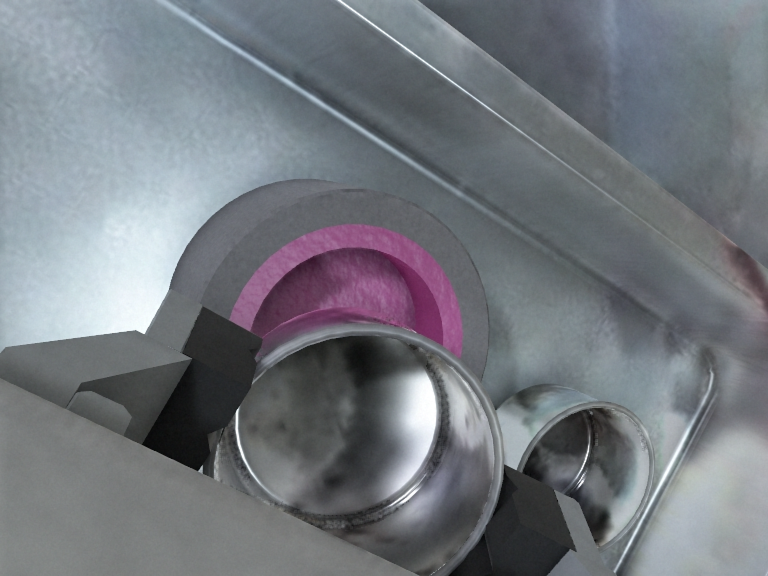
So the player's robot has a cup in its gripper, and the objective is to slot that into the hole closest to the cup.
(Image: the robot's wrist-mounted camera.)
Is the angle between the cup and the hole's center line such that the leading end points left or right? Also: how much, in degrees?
Right, 12°
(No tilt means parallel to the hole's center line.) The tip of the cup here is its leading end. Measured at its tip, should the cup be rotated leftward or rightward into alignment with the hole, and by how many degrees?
Leftward, 12°
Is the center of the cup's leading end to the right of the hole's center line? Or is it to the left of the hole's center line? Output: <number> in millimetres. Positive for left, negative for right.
11.1
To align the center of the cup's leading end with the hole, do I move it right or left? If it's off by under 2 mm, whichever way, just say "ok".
Right
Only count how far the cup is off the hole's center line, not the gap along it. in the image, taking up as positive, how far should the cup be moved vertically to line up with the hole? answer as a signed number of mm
+3.8 mm
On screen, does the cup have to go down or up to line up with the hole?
Up
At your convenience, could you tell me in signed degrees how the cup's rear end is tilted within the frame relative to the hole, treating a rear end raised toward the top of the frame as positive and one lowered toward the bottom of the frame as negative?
+2°
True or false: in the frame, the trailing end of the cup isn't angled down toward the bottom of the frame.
True
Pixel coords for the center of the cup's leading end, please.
[339, 418]
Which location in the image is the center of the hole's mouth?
[349, 350]
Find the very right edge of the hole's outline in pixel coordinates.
[443, 340]
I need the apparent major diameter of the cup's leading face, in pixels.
231 px
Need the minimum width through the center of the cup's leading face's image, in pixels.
216 px
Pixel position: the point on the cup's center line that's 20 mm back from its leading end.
[355, 463]
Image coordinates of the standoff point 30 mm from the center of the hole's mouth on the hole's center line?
[408, 395]
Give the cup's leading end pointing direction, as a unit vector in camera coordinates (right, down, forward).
[-0.17, -0.17, 0.97]
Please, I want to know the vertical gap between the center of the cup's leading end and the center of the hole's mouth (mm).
26.4 mm
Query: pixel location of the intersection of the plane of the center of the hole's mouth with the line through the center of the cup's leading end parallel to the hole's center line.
[297, 374]
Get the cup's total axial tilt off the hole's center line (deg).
12°
